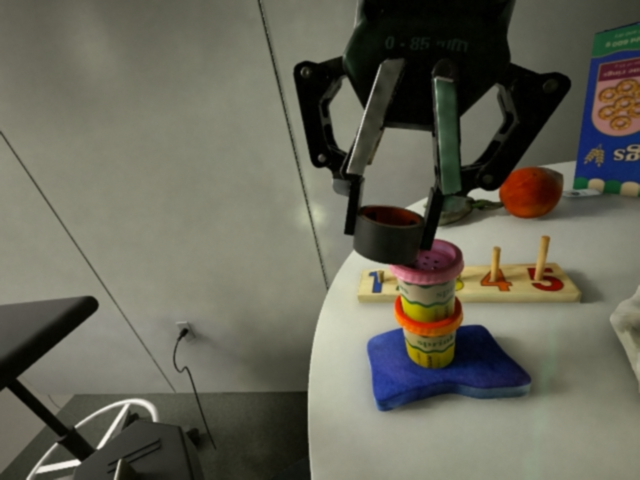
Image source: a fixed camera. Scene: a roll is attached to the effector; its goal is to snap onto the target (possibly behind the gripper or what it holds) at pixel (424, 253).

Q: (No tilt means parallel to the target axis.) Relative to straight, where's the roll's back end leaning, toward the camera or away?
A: It's leaning away from the camera.
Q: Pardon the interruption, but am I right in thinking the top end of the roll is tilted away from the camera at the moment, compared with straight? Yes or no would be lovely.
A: Yes
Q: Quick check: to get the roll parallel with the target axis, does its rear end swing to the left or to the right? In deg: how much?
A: 15 deg left
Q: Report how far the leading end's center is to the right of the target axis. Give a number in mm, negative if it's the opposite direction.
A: -27.2
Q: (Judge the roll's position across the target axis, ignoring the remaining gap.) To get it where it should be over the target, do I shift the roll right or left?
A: right
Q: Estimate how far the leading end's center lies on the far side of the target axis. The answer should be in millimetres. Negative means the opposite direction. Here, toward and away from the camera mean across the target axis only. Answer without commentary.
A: -7.3
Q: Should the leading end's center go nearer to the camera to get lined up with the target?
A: no
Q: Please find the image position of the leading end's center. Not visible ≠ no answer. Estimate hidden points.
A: x=384, y=249
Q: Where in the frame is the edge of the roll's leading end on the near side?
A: x=384, y=264
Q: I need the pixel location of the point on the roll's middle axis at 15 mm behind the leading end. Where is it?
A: x=388, y=229
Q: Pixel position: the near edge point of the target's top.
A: x=428, y=273
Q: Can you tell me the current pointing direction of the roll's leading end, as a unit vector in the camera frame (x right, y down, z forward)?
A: [-0.07, 0.90, 0.42]
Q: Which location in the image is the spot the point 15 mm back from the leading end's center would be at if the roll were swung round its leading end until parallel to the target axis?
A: x=382, y=230
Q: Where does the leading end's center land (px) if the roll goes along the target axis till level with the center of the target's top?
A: x=386, y=261
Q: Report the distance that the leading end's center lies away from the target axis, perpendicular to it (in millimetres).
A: 28.1
